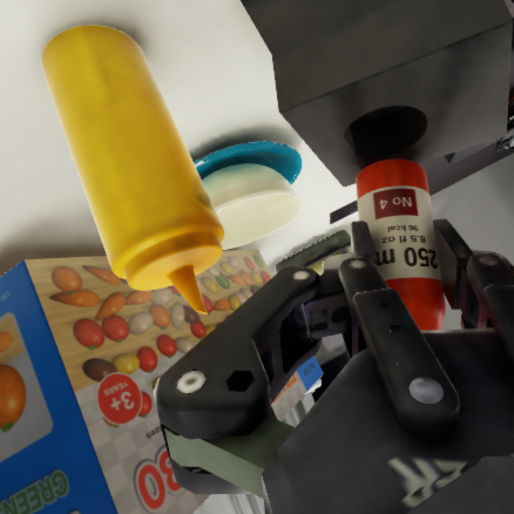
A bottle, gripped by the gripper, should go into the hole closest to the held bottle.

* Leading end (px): (389, 174)
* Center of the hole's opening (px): (384, 134)
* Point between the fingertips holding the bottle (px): (397, 239)
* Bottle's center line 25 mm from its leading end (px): (395, 223)
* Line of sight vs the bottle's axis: 62°
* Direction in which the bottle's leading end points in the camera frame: [-0.04, -0.92, 0.40]
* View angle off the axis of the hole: 57°
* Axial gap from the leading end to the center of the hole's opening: 6.2 mm
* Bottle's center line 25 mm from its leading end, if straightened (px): (401, 223)
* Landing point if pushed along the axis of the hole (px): (386, 162)

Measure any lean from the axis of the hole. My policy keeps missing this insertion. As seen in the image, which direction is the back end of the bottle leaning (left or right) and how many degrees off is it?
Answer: Left, 6 degrees

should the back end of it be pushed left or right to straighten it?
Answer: right

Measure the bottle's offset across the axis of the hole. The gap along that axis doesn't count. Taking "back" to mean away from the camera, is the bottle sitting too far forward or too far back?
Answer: too far back

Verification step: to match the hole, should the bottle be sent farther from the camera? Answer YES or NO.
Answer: NO
